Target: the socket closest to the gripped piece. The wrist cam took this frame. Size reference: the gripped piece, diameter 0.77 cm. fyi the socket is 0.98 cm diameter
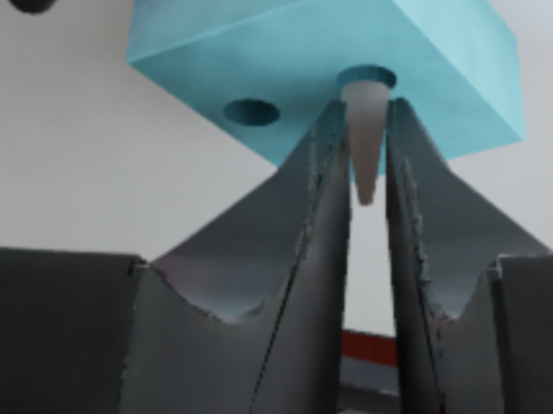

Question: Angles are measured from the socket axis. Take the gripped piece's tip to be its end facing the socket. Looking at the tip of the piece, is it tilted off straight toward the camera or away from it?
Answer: Toward
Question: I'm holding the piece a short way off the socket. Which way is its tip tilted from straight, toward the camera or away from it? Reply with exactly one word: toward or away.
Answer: toward
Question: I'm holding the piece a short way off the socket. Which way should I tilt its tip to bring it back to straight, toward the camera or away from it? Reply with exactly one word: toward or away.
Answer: away
